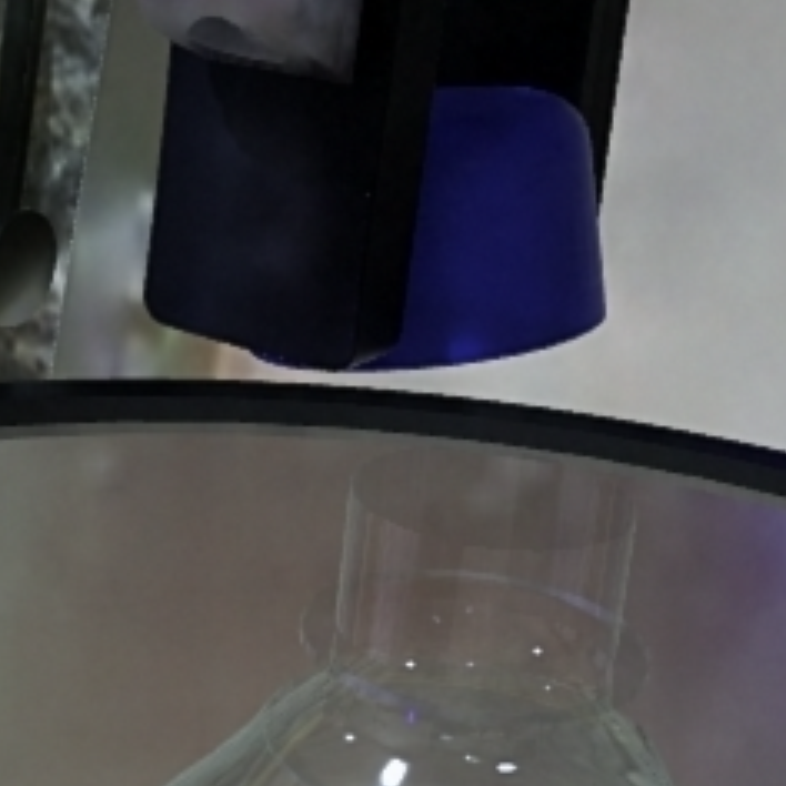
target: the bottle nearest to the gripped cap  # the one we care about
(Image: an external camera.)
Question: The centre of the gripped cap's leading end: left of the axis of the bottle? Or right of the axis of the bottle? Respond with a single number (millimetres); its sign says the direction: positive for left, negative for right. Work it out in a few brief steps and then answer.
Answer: Lower end at [426, 334], bottle at [492, 496]
Gap along the axis ≈ 14.4 mm
Pushed straight on, it lands at [408, 486]
Its miss has a component of 85.3 px left
Scale that way ≈ 11.31 px/mm
Offset = 85.3 / 11.31 = 7.5 mm
Answer: +7.5
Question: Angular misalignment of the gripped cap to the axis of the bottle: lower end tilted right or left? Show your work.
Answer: Lower end at [426, 334]
10 mm back along its center line: [416, 221]
If it were straight, that would be at [439, 224]
The difference has a component of 23.5 px left
At about 11.6 px/mm, that's 23.5 / 11.6 = 2.0 mm
Its top leans asin(2.0 / 10) = 12° that way, so its lower end points right
Answer: Right
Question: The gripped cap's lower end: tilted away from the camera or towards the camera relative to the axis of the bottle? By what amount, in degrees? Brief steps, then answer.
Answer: If it were straight, the gripped cap would be seen about 72° from end-on
It's seen about 79° from end-on
Its top leans 79 - 72 = 7° away from the camera, so its lower end points towards the camera
Answer: Towards, 7 degrees
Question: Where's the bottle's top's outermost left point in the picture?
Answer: [349, 479]
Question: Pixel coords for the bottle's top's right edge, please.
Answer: [638, 513]
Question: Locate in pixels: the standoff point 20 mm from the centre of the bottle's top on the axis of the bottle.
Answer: [520, 282]
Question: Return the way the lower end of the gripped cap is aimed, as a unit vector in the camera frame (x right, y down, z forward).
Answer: [0.12, 0.96, 0.23]
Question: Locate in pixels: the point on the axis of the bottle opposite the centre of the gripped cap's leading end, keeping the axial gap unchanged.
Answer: [512, 343]
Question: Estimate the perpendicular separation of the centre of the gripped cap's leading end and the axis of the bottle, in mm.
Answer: 7.5 mm
